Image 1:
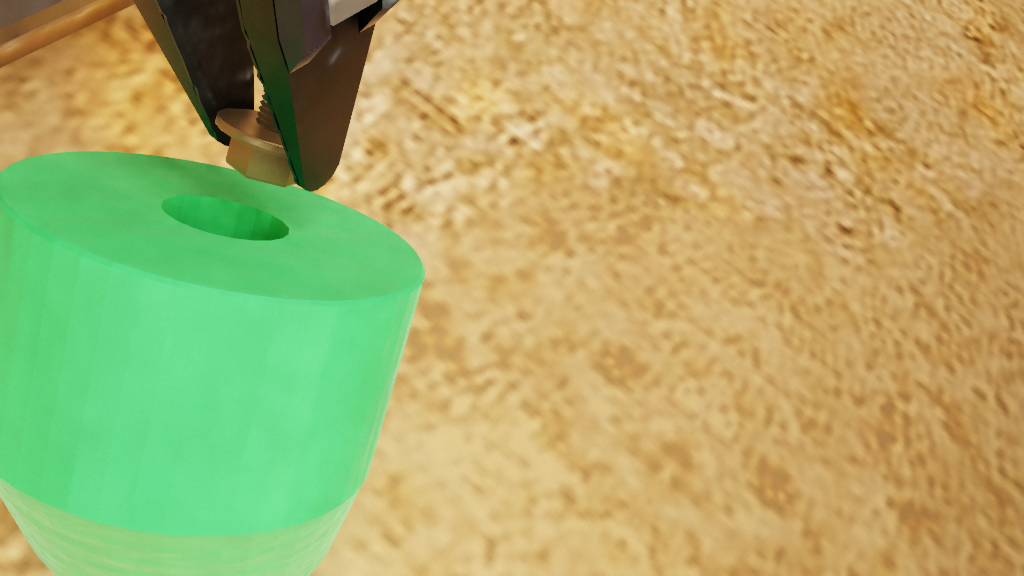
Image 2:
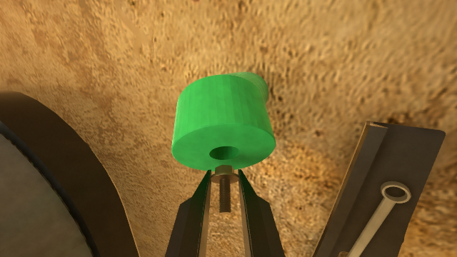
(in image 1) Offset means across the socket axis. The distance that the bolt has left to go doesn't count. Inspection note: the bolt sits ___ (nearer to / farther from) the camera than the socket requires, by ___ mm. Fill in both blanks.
Farther from, 4.2 mm

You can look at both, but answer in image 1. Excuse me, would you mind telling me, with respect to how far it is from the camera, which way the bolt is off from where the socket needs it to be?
Too far from the camera

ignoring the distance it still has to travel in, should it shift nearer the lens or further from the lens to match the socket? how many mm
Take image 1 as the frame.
nearer the lens, 4.2 mm

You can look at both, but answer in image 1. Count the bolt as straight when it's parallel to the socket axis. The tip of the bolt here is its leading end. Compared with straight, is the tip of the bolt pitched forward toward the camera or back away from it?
The tip is pitched back away from the camera.

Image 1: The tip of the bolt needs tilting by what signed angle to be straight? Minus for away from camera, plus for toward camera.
+3°

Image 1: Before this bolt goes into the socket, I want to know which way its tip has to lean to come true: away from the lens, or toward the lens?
Toward the lens

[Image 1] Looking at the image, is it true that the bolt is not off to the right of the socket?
No

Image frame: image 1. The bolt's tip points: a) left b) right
a

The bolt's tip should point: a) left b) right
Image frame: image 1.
b
